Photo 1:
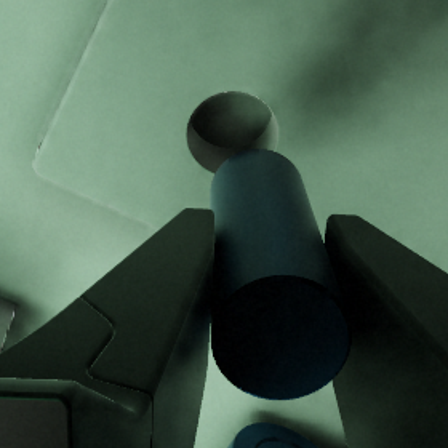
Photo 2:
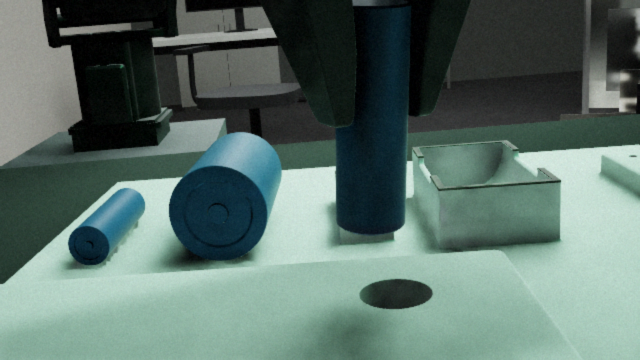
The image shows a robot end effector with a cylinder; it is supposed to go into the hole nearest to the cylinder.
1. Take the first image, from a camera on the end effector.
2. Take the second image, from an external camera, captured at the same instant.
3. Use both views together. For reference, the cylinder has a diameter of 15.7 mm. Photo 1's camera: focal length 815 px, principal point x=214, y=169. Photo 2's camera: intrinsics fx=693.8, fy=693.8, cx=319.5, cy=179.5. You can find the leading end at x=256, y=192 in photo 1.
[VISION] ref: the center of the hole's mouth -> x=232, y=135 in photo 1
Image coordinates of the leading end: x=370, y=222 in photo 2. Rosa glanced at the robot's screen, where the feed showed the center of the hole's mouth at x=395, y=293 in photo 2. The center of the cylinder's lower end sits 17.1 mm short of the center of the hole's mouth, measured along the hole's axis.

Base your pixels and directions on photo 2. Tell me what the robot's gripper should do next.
Swing the cylinder's back end 4° to the left and 5° away from the viewer, pivoting on its leading end. Move the cylinder 4.9 mm to the right and 1.2 mm toward the viewer. Then guide it straight in.
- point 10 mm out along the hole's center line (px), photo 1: x=234, y=156
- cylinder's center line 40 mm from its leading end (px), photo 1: x=275, y=303
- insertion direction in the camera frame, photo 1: [-0.01, -0.41, 0.91]
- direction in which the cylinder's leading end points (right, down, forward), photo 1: [-0.01, -0.31, 0.95]
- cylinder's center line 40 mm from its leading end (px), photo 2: x=372, y=46
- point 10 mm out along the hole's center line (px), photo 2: x=393, y=252
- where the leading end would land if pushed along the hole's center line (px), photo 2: x=374, y=291
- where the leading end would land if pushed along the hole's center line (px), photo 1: x=251, y=152
